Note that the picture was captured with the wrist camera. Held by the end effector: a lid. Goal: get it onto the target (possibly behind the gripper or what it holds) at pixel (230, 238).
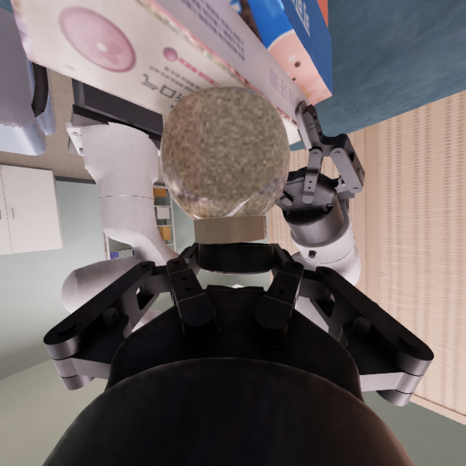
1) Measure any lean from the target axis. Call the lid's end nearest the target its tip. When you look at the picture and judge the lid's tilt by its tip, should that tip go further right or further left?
The tip should go further left.

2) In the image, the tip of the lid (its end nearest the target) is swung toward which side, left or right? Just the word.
right

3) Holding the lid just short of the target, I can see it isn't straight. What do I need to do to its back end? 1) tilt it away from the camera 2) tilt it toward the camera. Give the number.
1

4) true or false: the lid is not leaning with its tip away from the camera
false

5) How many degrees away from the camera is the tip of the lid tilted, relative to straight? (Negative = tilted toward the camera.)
5°

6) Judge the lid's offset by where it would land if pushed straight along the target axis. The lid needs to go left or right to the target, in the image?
Left

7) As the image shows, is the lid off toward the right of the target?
Yes

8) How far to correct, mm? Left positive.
4 mm
